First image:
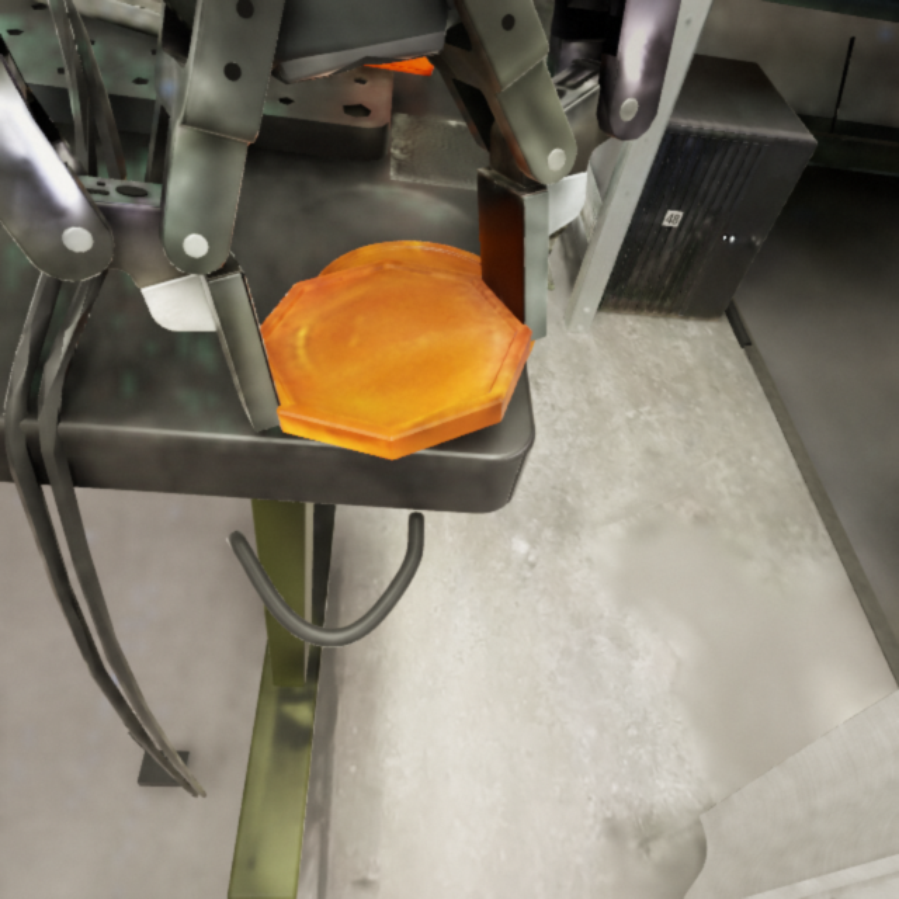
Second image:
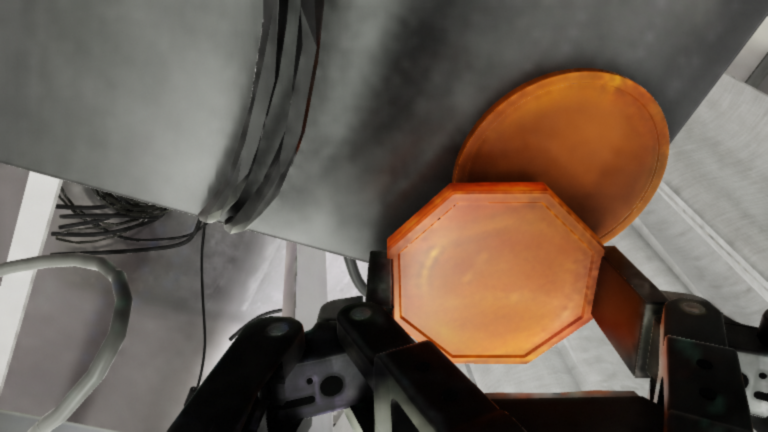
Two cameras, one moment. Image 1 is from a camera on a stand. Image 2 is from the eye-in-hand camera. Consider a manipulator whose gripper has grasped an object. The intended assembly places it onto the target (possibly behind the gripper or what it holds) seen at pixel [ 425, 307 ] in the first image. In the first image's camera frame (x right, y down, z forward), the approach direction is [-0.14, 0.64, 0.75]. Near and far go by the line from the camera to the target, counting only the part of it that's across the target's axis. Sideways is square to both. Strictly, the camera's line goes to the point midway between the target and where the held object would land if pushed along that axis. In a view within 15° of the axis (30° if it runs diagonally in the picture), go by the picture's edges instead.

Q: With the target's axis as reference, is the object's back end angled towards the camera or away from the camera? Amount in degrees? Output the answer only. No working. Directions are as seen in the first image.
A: Away, 0.9 degrees
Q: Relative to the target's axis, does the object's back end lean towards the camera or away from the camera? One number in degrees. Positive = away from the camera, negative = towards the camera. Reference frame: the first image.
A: 0.9
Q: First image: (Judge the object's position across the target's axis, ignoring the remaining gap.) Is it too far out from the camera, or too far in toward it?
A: Too far in toward the camera, 34.3 mm.
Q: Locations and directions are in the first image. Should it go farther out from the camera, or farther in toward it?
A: Farther out from the camera, 34.3 mm.
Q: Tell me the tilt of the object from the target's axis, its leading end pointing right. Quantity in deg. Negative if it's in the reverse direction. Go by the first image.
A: 8.8
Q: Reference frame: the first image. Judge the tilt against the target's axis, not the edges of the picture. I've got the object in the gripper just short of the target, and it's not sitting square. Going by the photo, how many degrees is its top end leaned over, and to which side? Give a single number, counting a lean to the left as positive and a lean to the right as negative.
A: 8.8°
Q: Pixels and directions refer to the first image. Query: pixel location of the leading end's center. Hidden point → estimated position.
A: [391, 358]
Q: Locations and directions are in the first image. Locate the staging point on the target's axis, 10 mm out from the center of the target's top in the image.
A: [429, 278]
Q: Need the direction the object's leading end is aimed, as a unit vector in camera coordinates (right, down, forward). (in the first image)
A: [0.01, 0.66, 0.75]
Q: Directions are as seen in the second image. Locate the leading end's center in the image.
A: [489, 273]
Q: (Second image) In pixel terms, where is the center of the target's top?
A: [561, 178]
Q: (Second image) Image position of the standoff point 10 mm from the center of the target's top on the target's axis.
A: [575, 195]
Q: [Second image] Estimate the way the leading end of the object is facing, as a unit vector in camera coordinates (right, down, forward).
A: [0.01, -0.47, 0.88]
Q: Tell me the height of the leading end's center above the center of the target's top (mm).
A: 9.7 mm
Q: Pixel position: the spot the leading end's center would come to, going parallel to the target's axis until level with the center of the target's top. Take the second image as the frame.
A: [481, 254]
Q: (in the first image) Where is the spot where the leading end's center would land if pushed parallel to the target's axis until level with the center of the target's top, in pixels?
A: [388, 386]
